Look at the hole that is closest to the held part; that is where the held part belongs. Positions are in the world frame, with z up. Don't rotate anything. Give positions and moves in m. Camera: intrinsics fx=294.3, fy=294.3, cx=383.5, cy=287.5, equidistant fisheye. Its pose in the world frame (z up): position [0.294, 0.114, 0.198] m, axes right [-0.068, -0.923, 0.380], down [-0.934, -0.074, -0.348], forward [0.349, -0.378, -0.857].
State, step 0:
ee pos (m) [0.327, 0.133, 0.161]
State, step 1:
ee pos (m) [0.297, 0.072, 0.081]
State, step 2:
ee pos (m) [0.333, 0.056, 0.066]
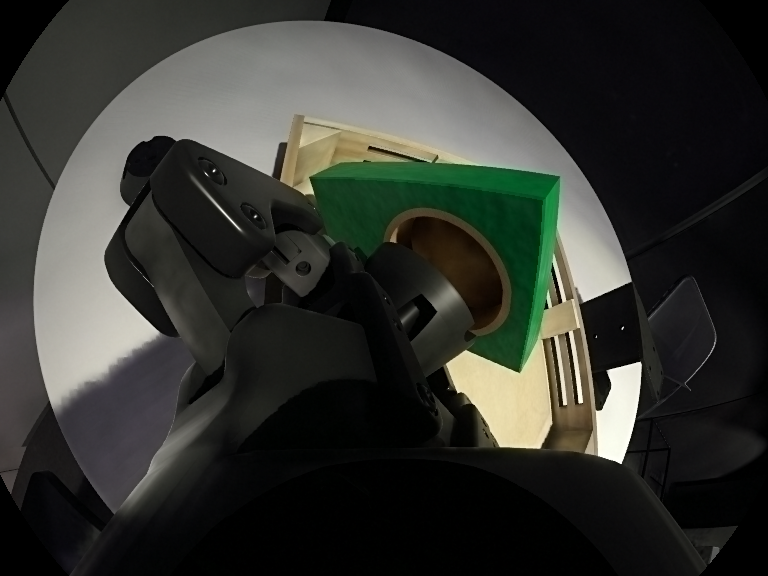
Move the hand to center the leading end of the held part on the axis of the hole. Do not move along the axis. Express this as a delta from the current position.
[0.001, 0.001, 0.005]
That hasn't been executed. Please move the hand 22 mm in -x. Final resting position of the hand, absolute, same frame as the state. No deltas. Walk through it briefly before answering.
Now at [0.333, 0.056, 0.066]
Move by [-0.022, 0.000, 0.000]
x: 0.333 - 0.022 = 0.311
y: 0.056 + 0.000 = 0.056
z: 0.066 + 0.000 = 0.066
Answer: [0.311, 0.056, 0.066]
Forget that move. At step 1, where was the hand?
[0.297, 0.072, 0.081]
